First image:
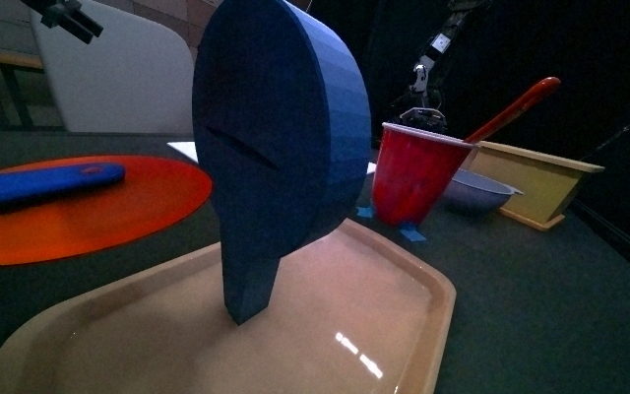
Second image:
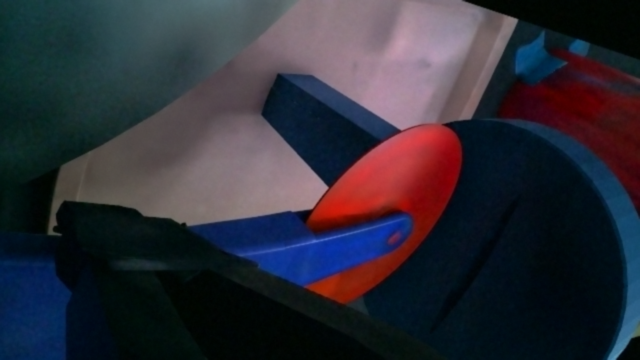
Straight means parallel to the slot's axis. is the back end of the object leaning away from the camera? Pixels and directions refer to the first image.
yes
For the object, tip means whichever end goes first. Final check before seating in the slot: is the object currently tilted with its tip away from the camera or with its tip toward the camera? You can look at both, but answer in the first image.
It is tilted with its tip 2° toward the camera.
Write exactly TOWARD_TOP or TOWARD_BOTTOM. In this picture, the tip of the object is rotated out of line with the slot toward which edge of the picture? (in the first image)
TOWARD_TOP
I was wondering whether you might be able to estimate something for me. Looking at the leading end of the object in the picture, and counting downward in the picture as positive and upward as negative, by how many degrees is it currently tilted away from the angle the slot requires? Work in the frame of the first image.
-3°
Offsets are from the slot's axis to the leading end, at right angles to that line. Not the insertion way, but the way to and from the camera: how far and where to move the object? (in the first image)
14.5 mm closer to the camera
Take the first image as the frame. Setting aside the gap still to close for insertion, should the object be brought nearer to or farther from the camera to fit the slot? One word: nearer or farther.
nearer
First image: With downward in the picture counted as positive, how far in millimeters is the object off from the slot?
+10.1 mm
